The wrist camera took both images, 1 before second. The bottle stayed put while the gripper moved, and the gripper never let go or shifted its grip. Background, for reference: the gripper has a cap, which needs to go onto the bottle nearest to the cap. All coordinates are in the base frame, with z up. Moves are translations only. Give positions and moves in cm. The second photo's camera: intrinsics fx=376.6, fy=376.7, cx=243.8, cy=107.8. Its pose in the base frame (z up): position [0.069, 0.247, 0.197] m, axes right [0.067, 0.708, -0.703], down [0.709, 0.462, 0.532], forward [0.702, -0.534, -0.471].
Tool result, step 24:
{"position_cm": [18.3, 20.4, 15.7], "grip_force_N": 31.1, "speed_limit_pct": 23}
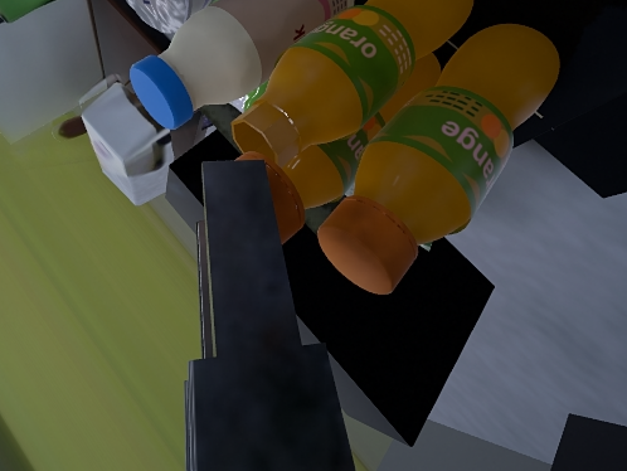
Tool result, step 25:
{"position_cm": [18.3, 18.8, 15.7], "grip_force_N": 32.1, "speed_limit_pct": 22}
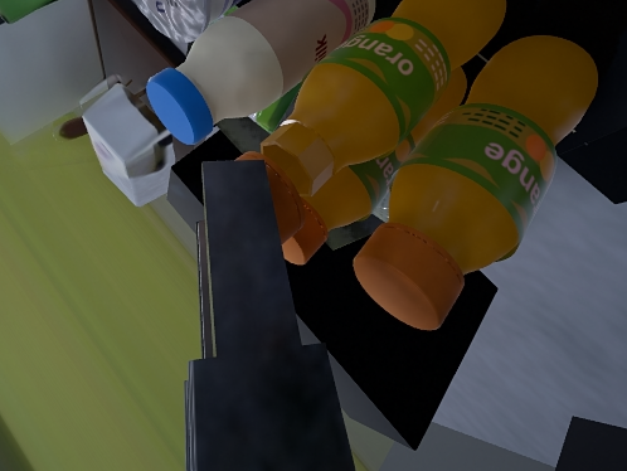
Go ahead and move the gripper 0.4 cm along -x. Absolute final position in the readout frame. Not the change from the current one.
[17.9, 18.8, 15.7]
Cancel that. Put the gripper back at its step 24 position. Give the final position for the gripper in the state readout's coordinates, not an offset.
[18.3, 20.4, 15.7]
